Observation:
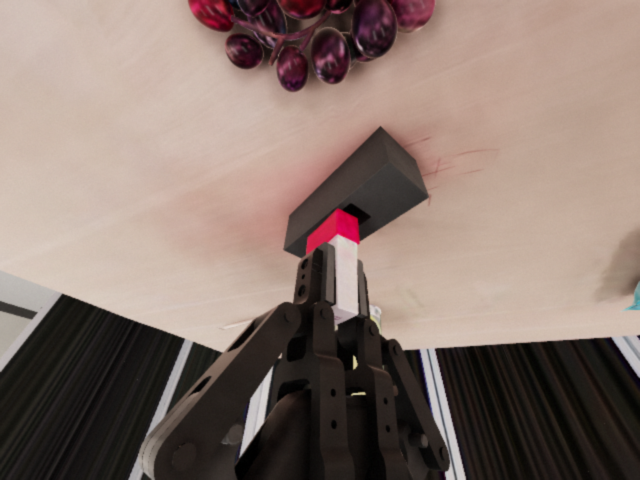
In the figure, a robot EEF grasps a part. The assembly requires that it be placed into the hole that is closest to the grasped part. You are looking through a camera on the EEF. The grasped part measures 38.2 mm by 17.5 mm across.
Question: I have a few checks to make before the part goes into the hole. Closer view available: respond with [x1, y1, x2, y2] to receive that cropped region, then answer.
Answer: [260, 160, 380, 280]
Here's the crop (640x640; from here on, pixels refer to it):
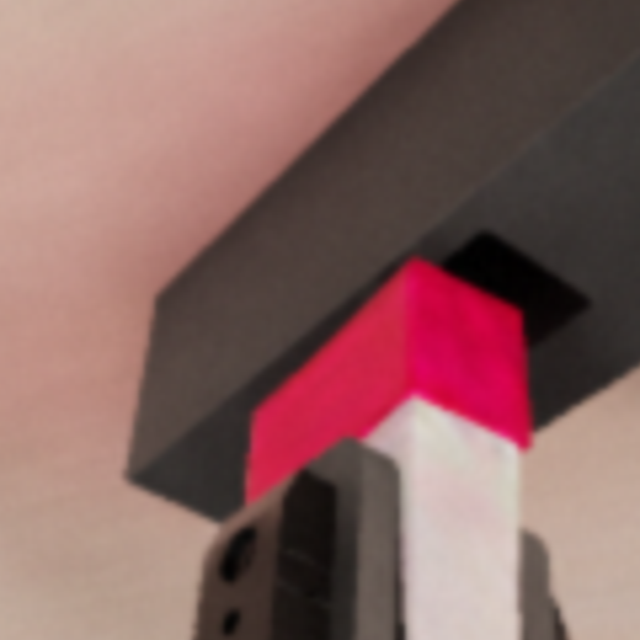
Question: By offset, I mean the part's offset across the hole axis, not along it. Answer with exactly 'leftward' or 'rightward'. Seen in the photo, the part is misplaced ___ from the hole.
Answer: leftward
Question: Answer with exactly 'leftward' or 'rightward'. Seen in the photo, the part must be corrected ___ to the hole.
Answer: rightward
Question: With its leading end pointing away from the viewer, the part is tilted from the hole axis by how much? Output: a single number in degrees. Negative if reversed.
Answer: -1
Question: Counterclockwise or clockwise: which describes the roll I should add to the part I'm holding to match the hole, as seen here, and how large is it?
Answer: Clockwise, 6°.
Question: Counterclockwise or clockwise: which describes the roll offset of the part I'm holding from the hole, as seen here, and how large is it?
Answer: Counterclockwise, 6°.
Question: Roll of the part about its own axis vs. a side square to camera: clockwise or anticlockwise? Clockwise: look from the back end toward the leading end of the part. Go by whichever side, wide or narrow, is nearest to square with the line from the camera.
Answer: Clockwise
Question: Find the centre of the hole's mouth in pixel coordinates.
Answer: [431, 348]
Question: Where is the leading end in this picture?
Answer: [381, 365]
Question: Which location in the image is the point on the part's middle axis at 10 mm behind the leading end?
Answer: [380, 425]
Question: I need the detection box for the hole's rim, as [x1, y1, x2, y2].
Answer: [281, 227, 596, 448]
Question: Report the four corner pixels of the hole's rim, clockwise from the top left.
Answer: [281, 390], [485, 227], [596, 303], [387, 448]
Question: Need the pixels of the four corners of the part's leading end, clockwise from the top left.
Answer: [251, 413], [413, 253], [526, 312], [354, 458]
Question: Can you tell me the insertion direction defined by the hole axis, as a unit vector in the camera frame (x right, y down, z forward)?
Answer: [0.04, -0.78, 0.63]
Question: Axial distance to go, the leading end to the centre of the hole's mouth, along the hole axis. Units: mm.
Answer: 3 mm
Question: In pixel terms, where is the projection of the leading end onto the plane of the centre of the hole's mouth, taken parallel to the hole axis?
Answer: [381, 348]
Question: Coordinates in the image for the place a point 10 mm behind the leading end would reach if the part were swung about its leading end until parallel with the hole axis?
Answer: [380, 424]
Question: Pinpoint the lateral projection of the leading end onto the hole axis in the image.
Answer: [431, 366]
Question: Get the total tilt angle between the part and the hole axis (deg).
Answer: 1 degree
